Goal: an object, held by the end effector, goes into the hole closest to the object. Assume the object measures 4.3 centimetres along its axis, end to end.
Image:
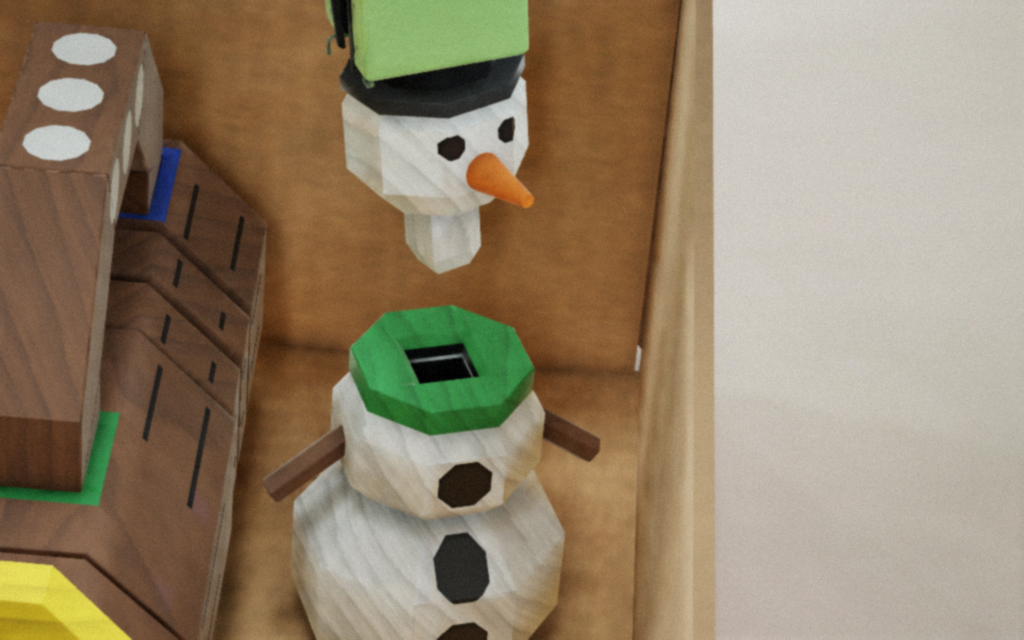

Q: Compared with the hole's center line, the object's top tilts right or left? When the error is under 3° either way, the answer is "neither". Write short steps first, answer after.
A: Lower end at (444, 262)
30 mm back along its center line: (432, 73)
If it were straight, that would be at (458, 83)
The difference has a component of 26.4 px left
At about 7.24 px/mm, that's 26.4 / 7.24 = 3.6 mm
Its top leans asin(3.6 / 30) = 7° that way, so its lower end points right
Answer: left
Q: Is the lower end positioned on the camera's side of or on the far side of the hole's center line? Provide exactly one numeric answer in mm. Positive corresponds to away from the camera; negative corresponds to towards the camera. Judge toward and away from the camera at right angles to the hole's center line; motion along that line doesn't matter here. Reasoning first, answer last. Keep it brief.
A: Lower end at (444, 262), hole at (442, 356)
Gap along the axis ≈ 14.6 mm
Pushed straight in, it lands at (438, 345)
Its miss has a component of 11.3 px away from the camera
Scale that way ≈ 4.03 px/mm
Offset = 11.3 / 4.03 = 2.8 mm
Answer: 2.8
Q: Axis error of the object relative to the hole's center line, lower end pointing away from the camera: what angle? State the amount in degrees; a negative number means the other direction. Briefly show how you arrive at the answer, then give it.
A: If it were straight, the object would be seen about 56° from end-on
It's seen about 61° from end-on
Its top leans 61 - 56 = 5° away from the camera, so its lower end points towards the camera
Answer: -5
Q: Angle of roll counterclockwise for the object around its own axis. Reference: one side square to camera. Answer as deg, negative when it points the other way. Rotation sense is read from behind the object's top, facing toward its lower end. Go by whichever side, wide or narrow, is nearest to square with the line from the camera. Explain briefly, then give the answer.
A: Across its lower end, its midline runs from (424, 269) to (464, 255)
Square to the camera, that would run from (421, 263) to (467, 261)
So it's rolled about 31° counterclockwise
Answer: 31
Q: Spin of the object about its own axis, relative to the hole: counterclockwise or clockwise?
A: counterclockwise
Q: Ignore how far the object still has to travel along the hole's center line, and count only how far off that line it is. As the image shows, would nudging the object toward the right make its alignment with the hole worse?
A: No
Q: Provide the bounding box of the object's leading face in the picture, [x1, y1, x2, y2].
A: [412, 246, 476, 278]
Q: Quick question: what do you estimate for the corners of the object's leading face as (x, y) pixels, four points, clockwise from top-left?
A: (412, 260), (451, 246), (476, 264), (437, 278)
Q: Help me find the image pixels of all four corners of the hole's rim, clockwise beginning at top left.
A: (398, 340), (466, 332), (486, 373), (418, 381)
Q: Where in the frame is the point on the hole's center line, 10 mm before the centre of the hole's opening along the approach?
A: (446, 300)
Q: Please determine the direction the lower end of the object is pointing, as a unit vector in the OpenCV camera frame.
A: [0.04, 0.87, 0.50]
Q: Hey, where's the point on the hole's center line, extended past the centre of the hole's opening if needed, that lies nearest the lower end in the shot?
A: (448, 273)
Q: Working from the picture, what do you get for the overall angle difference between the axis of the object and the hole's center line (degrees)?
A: 9°
